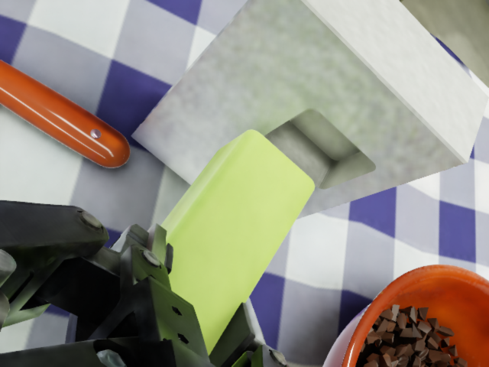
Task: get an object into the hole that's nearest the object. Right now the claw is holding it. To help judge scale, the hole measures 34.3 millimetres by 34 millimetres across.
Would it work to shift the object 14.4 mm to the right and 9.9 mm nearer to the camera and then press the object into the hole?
Not yet. Tilt the object's tail end 3° to the right and 5° nearer to the camera, pivoting on its leading end. Then make that move, and push it straight in.

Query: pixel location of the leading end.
x=267, y=164

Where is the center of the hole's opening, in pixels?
x=317, y=152

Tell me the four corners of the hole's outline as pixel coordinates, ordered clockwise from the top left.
x=260, y=137, x=312, y=105, x=379, y=168, x=321, y=191

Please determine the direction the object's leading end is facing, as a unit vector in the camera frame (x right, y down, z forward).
[0.52, -0.75, 0.41]

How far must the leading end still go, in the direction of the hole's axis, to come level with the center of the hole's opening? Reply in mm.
9.5 mm

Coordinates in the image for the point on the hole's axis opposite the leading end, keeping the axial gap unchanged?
x=307, y=170

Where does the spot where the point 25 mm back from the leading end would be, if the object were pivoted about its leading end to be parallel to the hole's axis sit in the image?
x=237, y=213
